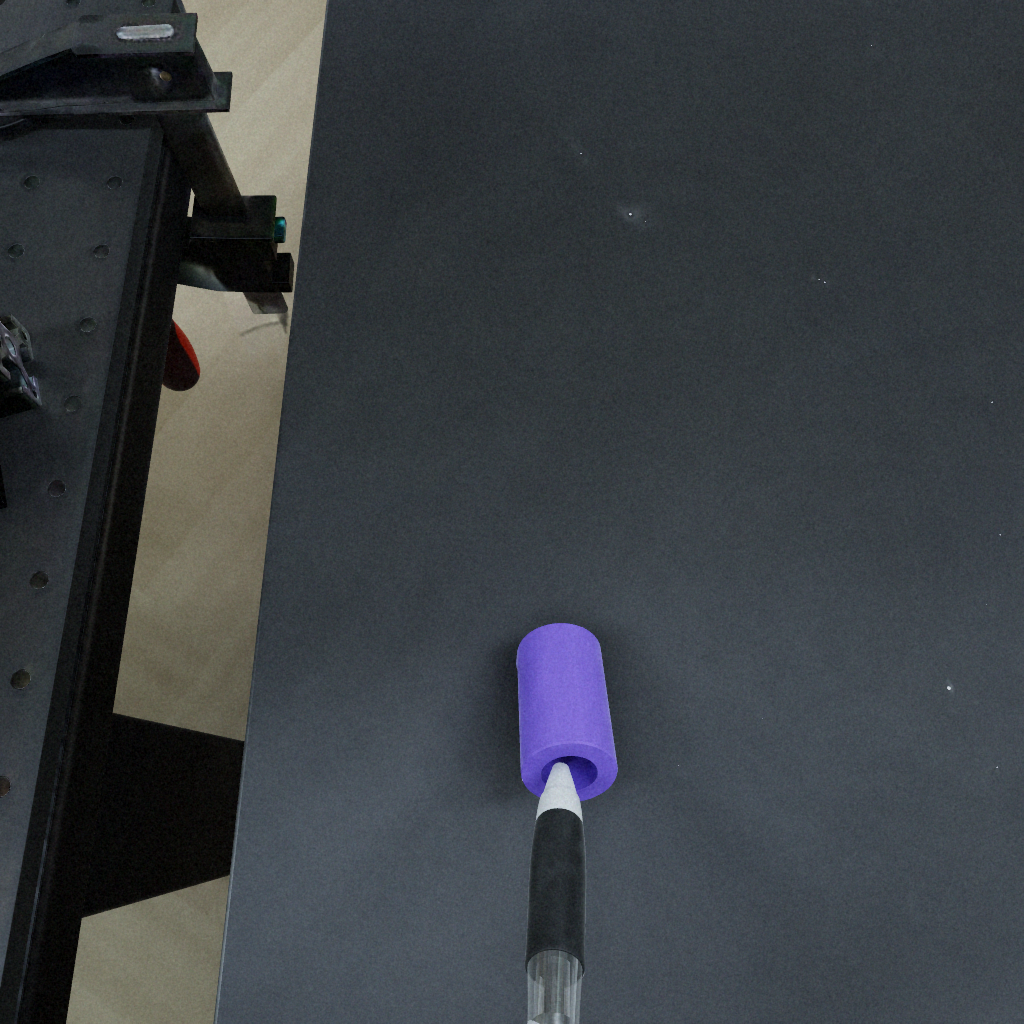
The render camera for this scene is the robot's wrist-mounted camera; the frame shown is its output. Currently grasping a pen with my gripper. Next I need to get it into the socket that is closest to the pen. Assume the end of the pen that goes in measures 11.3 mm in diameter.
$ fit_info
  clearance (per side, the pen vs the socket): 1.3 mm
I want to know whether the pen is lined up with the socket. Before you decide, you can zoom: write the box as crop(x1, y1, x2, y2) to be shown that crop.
crop(470, 650, 700, 880)
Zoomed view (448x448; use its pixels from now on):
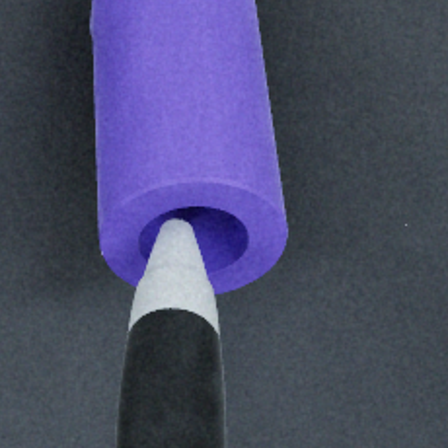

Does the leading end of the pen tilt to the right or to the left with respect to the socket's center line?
Right

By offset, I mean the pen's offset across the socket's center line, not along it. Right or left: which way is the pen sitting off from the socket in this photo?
left

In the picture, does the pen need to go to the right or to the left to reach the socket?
It needs to go to the right.

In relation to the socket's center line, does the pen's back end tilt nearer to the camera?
Yes

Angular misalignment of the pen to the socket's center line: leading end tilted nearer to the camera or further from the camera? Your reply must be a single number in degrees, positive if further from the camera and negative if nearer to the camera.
12

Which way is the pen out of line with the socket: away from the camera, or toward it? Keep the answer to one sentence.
It is out of line toward the camera.

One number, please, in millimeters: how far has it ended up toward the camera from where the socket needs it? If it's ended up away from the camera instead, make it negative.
+4.4 mm

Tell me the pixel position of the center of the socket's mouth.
(193, 241)

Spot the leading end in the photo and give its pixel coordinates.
(176, 229)

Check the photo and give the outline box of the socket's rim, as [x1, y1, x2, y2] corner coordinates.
[138, 206, 249, 275]

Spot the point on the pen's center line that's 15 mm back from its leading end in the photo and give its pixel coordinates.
(174, 319)

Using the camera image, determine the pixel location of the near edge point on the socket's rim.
(190, 206)

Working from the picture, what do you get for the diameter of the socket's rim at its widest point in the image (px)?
111

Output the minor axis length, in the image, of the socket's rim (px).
68

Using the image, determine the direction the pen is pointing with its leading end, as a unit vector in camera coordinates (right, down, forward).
[0.07, -0.41, 0.91]

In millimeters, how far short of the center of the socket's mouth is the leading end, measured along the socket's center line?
1.3 mm

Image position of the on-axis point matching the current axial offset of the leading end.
(194, 250)
